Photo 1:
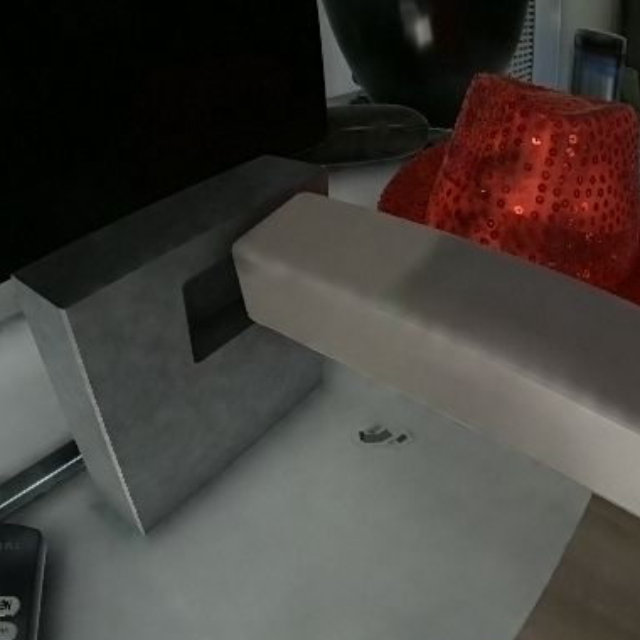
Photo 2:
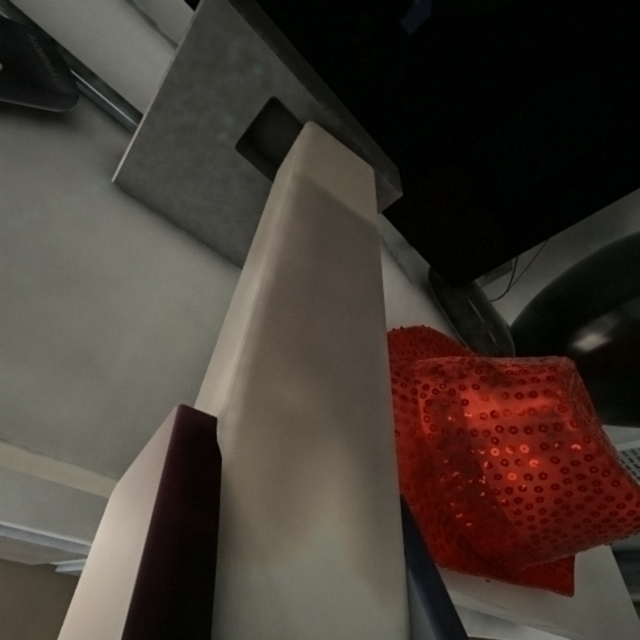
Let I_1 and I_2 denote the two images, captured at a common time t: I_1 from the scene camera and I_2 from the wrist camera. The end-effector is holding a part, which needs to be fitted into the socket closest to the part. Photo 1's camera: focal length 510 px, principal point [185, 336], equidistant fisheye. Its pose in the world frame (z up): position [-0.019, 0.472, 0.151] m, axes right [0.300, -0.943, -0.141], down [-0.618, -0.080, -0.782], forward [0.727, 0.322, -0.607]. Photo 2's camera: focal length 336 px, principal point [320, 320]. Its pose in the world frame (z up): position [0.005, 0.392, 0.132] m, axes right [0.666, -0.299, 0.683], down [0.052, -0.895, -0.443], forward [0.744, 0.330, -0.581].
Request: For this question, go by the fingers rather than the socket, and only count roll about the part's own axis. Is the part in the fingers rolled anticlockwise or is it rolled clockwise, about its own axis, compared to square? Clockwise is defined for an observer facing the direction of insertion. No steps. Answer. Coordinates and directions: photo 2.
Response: anticlockwise
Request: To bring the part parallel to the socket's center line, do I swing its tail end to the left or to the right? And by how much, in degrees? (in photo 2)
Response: right, 0.9 degrees
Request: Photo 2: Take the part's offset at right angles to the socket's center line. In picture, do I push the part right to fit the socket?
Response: No
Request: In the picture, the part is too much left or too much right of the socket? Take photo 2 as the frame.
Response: Too much right
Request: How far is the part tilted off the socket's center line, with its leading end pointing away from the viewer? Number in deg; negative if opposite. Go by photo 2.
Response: 1.1
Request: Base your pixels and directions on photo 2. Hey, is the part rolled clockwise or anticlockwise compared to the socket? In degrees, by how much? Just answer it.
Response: anticlockwise, 9.7 degrees
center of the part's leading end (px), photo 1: [272, 251]
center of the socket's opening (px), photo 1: [234, 297]
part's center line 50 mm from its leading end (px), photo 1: [426, 312]
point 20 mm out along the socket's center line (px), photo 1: [288, 322]
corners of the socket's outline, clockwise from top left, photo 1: [181, 283], [271, 230], [275, 308], [194, 366]
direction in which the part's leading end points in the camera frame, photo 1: [-0.65, -0.38, 0.66]
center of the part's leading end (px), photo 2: [325, 169]
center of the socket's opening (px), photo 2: [286, 155]
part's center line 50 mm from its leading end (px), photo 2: [315, 234]
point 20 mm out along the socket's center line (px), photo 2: [279, 177]
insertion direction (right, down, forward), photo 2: [0.07, -0.75, 0.66]
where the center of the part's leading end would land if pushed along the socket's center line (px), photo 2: [326, 166]
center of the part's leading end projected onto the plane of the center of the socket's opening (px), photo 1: [266, 249]
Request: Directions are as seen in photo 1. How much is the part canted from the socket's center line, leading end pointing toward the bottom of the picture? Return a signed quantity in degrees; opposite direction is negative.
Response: -0.5
